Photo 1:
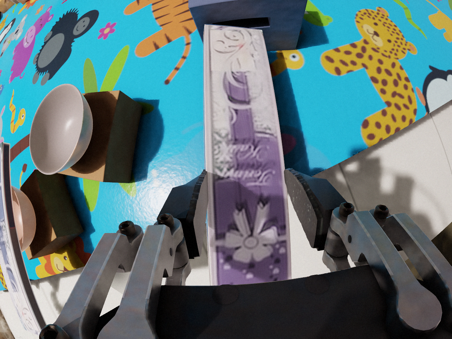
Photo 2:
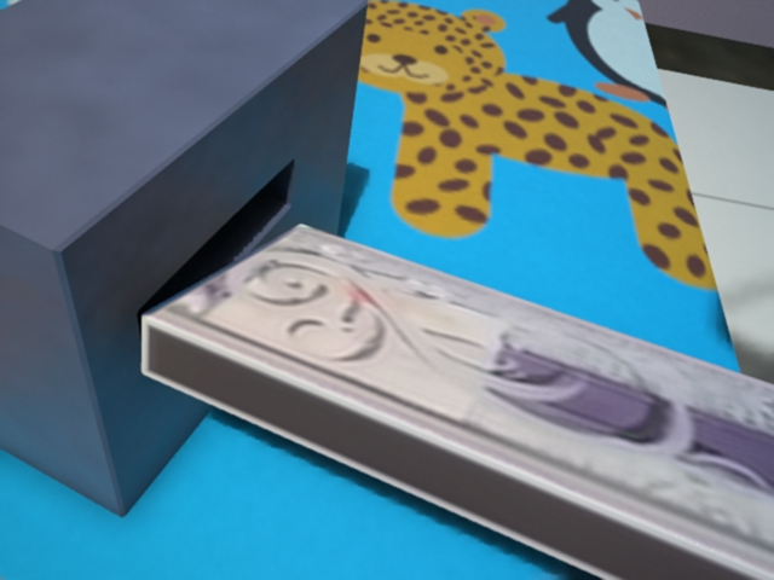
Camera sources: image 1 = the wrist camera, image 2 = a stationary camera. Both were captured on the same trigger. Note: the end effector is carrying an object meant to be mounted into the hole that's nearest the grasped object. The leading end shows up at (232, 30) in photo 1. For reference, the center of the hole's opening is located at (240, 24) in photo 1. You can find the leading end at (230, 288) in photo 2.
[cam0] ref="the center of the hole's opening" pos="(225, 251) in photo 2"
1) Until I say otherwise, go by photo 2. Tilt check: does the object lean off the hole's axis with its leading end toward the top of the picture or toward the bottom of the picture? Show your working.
Leading end at (230, 288)
50 mm back along its center line: (483, 385)
If it were straight, that would be at (477, 406)
The difference has a component of 21.7 px toward the top of the picture
At about 5.94 px/mm, that's 21.7 / 5.94 = 3.7 mm
Its back end leans asin(3.7 / 50) = 4° that way, so its leading end points toward the bottom of the picture
=> down
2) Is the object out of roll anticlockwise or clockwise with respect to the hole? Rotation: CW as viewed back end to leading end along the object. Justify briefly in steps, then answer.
Across its leading end, its midline runs from (228, 315) to (232, 260)
Matched to the hole, that would run from (234, 310) to (226, 265)
So it's rolled about 18° clockwise
=> clockwise
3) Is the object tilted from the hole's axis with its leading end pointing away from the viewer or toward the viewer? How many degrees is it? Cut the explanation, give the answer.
away, 6°
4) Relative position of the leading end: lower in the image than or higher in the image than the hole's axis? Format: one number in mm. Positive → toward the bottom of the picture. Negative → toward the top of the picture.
6.0
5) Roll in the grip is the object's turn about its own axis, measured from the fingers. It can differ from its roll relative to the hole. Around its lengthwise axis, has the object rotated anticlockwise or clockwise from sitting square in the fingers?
clockwise
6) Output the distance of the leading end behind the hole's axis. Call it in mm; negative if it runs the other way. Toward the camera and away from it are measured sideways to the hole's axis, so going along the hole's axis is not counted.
-4.6
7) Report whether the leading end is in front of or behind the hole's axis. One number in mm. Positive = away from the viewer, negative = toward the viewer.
-4.6
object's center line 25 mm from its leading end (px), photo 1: (235, 51)
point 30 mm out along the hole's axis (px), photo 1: (245, 51)
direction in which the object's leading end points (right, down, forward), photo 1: [-0.05, -0.98, 0.22]
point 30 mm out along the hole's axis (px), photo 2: (362, 315)
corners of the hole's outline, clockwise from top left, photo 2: (136, 310), (294, 156), (291, 208), (144, 363)
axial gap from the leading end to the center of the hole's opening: 6.1 mm
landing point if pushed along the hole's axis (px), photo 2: (202, 275)
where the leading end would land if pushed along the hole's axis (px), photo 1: (232, 25)
